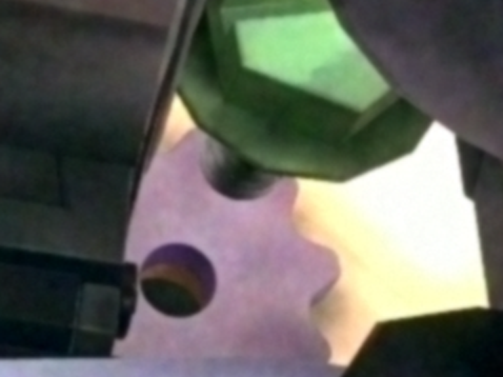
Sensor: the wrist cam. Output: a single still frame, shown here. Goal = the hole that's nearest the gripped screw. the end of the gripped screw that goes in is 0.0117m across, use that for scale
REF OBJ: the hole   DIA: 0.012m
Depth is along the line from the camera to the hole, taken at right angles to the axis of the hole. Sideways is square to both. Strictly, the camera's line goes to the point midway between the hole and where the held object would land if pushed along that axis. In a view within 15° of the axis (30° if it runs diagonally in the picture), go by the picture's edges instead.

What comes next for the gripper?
Tilt the gripped screw's rear end 6° away from the camera, pivoting on its leading end. Shift the gripped screw 4 mm towards the camera. Then guide it straight in.
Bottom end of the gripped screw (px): (236, 163)
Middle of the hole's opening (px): (178, 279)
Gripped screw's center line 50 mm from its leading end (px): (315, 22)
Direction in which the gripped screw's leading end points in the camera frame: [-0.24, 0.44, 0.86]
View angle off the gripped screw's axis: 21°
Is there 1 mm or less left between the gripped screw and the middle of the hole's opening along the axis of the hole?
No
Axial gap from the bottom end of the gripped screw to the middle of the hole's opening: 35 mm
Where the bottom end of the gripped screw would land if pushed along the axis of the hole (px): (188, 256)
